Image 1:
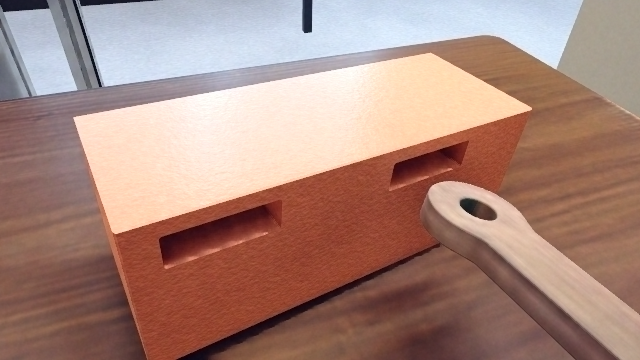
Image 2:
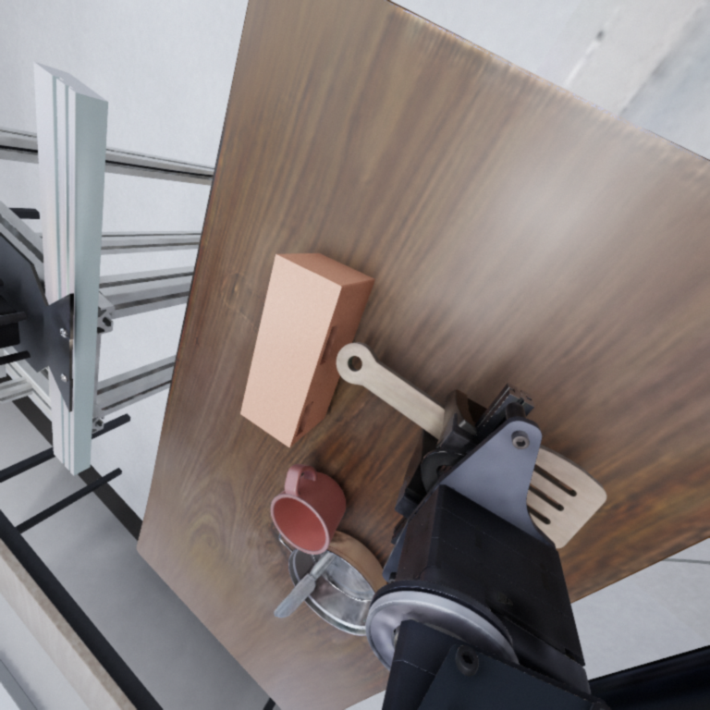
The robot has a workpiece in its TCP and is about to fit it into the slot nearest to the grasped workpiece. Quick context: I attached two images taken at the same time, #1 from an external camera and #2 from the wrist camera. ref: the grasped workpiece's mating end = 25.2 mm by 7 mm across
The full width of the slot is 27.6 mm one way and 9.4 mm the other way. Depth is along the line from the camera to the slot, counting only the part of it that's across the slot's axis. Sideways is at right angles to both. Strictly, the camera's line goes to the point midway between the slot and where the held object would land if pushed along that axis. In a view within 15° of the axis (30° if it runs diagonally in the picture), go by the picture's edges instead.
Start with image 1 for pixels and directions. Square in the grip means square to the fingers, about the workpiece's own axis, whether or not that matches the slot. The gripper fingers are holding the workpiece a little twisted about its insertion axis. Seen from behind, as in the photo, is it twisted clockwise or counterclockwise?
Clockwise
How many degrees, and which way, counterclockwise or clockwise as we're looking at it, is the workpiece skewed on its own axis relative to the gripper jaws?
12 degrees clockwise
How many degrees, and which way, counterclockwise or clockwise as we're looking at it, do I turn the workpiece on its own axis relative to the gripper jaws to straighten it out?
12 degrees counterclockwise
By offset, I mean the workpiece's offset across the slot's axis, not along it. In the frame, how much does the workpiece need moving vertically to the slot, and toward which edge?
4 mm, toward the top edge
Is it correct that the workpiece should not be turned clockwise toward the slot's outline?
Yes
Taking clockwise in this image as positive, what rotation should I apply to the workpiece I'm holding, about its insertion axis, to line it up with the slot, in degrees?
-11°
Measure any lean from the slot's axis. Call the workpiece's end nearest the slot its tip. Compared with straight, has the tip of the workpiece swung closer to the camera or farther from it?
farther
